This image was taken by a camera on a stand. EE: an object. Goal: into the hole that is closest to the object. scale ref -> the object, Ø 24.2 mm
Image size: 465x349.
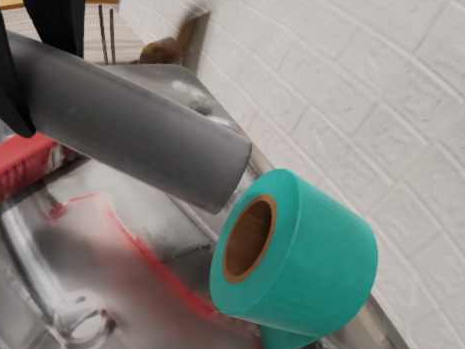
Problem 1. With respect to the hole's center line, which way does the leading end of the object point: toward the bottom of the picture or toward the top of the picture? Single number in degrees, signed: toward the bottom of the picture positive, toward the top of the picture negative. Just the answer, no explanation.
-1.1
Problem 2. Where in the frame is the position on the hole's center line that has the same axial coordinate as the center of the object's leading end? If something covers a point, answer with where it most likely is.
(209, 220)
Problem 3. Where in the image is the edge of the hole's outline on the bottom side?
(228, 273)
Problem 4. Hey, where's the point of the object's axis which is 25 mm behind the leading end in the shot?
(152, 139)
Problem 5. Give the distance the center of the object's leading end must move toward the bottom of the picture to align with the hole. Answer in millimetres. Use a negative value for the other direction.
+13.9
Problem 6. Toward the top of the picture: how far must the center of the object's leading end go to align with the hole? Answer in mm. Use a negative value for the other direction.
-13.9
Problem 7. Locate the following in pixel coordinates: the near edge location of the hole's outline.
(262, 249)
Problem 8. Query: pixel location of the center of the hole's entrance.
(246, 237)
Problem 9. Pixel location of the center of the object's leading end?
(230, 177)
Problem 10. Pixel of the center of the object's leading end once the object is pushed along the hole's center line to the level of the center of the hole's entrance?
(266, 197)
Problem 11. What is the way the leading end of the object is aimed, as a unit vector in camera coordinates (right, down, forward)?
[0.84, 0.40, 0.37]
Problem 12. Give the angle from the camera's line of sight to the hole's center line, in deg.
65.4
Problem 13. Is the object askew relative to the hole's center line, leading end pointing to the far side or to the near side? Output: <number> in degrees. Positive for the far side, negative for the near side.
-3.8
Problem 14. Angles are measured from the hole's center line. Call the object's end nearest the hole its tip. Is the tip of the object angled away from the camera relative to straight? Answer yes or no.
no
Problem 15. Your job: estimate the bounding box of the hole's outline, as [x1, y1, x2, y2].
[225, 200, 271, 276]
